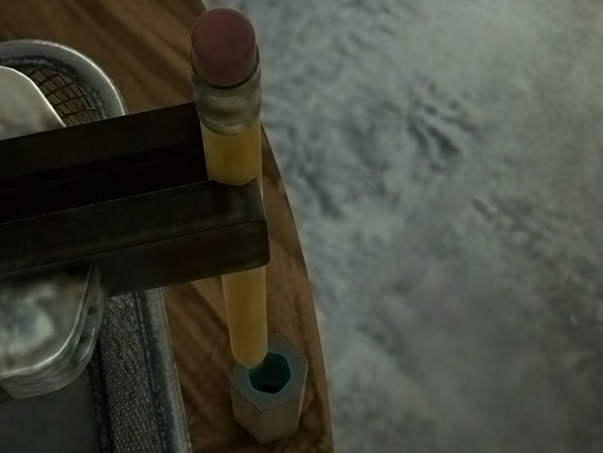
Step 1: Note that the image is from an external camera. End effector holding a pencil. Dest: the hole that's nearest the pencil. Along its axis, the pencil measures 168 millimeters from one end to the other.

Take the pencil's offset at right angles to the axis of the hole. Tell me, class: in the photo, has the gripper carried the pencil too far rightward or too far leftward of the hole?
It has carried it too far leftward.
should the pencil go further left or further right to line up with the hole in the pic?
further right
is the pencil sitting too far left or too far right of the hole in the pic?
too far left
